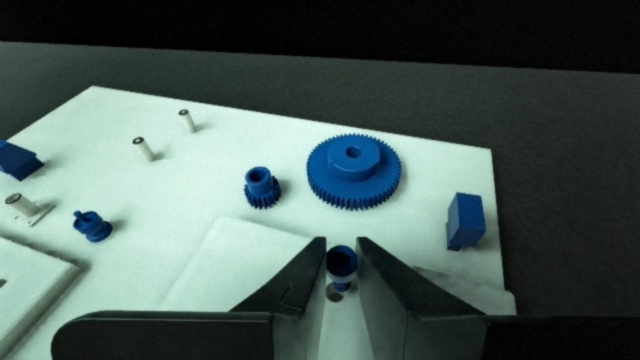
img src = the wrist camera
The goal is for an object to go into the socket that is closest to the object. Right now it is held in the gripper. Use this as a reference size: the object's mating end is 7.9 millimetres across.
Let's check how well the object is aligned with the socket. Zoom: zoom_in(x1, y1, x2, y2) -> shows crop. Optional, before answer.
zoom_in(310, 230, 410, 330)
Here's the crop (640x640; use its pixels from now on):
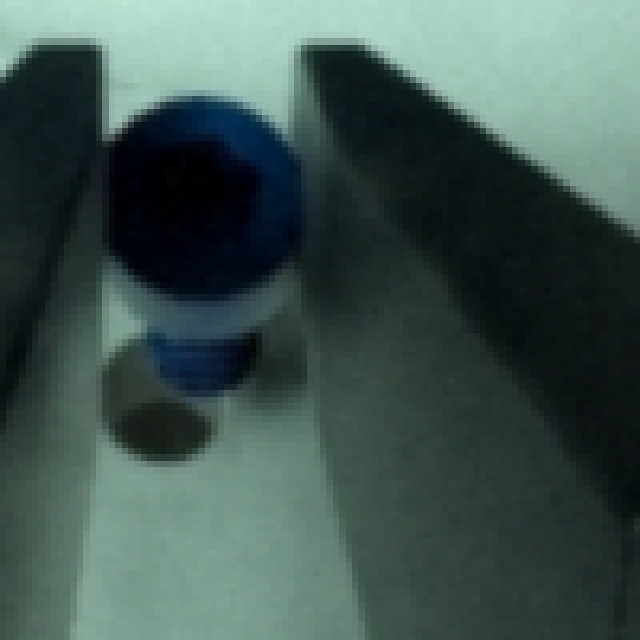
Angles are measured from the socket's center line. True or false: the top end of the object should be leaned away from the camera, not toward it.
True
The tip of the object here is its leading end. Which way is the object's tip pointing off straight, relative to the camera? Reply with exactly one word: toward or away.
away
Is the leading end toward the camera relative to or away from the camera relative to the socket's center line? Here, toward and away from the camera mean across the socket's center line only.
away
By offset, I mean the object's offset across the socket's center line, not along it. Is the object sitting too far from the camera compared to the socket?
Yes
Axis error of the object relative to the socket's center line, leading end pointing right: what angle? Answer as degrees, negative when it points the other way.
0.8
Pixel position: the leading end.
(203, 339)
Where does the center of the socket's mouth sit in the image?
(162, 395)
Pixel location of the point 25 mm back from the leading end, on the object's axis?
(199, 211)
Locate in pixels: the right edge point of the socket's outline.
(226, 396)
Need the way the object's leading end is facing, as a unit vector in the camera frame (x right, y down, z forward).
[0.07, 0.60, 0.80]
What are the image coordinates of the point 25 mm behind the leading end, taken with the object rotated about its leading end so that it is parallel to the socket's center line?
(205, 180)
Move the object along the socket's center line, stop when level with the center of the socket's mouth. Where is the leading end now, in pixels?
(203, 361)
